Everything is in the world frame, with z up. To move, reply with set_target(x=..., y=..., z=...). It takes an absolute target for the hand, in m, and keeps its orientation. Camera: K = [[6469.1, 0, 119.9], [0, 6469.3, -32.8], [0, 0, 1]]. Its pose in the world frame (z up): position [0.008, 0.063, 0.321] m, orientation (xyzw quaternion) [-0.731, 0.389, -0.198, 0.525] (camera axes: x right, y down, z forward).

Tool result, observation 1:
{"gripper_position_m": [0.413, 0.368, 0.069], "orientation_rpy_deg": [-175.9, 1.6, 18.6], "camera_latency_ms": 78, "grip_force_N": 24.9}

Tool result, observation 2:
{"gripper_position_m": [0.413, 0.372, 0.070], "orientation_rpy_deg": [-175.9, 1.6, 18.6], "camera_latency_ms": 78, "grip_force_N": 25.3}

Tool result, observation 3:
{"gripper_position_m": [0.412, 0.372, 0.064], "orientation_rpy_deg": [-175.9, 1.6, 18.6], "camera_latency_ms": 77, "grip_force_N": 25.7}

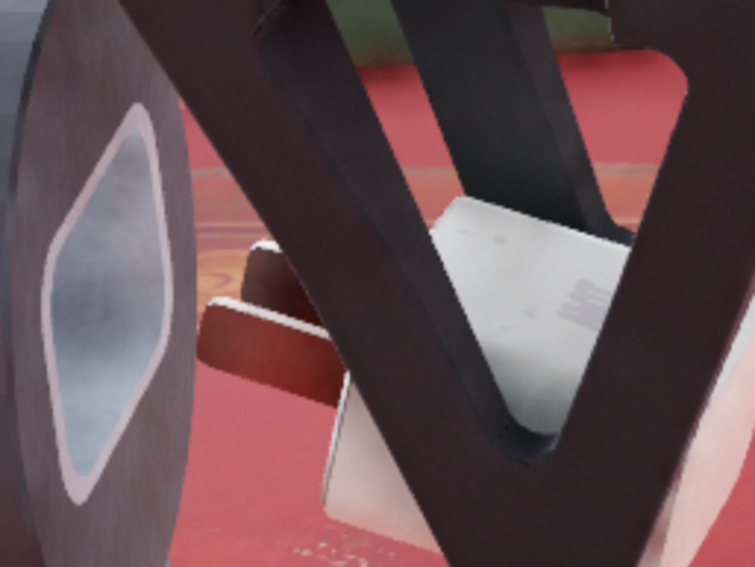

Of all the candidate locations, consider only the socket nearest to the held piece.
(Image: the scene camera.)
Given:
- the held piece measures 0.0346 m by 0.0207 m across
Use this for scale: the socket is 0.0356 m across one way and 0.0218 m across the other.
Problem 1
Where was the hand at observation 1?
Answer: [0.413, 0.368, 0.069]

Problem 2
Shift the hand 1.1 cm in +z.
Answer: set_target(x=0.412, y=0.372, z=0.075)

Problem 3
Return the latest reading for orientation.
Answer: [-175.9, 1.6, 18.6]

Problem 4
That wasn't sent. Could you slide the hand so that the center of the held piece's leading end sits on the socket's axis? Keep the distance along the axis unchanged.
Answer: set_target(x=0.412, y=0.372, z=0.064)
